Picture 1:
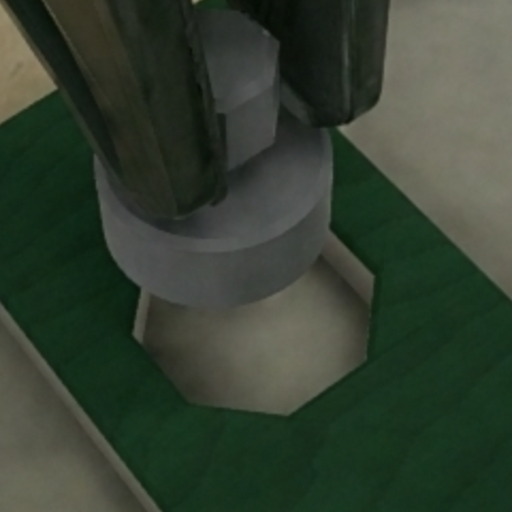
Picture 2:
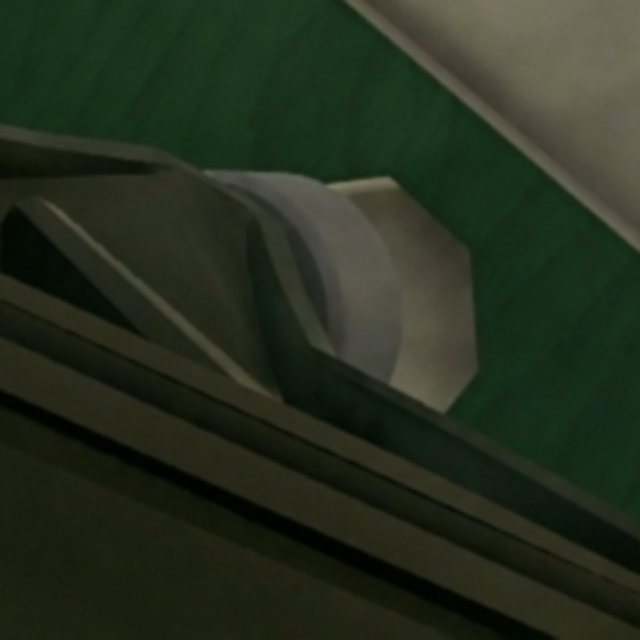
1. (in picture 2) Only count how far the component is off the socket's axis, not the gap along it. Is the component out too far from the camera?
No
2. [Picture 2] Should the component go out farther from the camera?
Yes
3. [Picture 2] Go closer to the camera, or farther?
Farther.
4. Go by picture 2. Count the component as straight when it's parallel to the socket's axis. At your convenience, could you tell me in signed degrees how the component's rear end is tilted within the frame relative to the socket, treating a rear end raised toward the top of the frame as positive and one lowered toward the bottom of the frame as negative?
-5°
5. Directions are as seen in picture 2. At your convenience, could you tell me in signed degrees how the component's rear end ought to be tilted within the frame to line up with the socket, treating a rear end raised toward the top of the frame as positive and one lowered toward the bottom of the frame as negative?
+5°
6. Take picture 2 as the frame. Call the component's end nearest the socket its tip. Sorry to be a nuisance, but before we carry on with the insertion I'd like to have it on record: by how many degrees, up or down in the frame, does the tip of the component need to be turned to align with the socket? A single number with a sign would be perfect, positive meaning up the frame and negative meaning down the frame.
-5°
